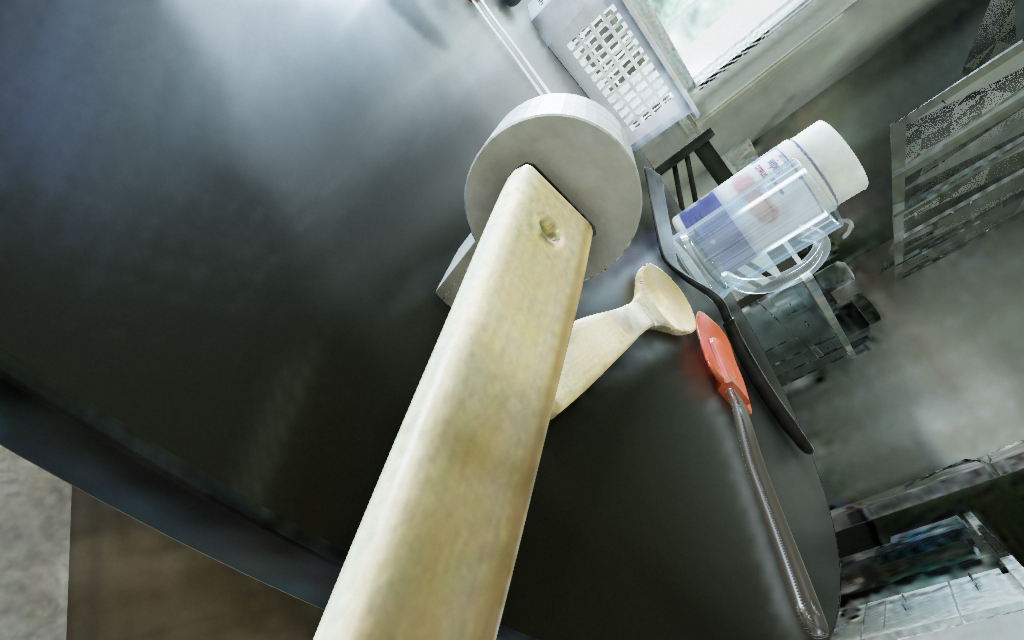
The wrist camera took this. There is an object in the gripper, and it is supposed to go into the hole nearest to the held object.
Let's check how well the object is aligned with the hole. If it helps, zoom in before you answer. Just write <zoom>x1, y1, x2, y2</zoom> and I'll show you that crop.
<zoom>250, 90, 780, 620</zoom>
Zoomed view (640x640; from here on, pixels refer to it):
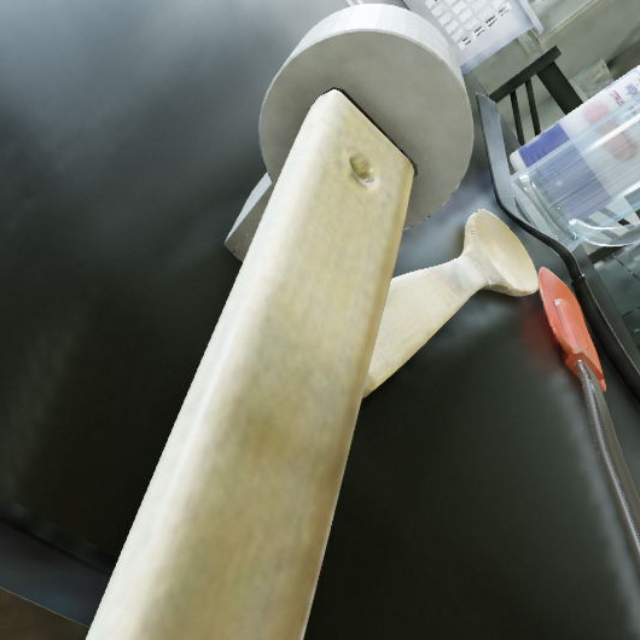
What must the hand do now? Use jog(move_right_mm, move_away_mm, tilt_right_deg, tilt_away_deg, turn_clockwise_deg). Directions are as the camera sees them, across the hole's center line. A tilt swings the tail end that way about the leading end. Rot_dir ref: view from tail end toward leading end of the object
jog(-0.2, 4.0, 5, -17, 0)
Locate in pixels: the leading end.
(366, 132)
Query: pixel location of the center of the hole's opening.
(363, 142)
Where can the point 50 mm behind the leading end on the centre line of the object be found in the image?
(302, 312)
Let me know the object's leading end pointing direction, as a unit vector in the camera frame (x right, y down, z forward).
[0.25, -0.72, 0.65]
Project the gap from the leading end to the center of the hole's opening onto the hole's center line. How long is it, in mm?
5 mm
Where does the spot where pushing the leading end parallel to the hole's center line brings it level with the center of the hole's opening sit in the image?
(367, 125)
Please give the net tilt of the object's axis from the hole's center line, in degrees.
17°
